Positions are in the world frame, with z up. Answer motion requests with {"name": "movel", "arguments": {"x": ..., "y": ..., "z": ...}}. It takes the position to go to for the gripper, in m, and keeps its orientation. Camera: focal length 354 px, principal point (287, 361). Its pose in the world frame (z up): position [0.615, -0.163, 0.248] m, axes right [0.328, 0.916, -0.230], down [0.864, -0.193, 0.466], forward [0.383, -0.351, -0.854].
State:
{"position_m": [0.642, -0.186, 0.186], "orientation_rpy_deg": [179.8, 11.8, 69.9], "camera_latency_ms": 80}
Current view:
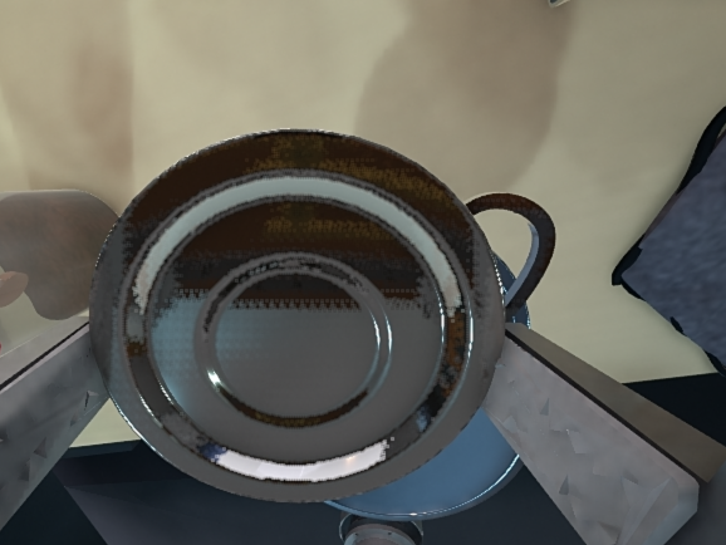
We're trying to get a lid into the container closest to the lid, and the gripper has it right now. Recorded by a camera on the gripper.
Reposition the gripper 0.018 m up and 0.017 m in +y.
{"name": "movel", "arguments": {"x": 0.642, "y": -0.169, "z": 0.204}}
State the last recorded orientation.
[179.8, 11.8, 69.9]
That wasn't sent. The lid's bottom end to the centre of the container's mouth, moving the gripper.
{"name": "movel", "arguments": {"x": 0.676, "y": -0.176, "z": 0.171}}
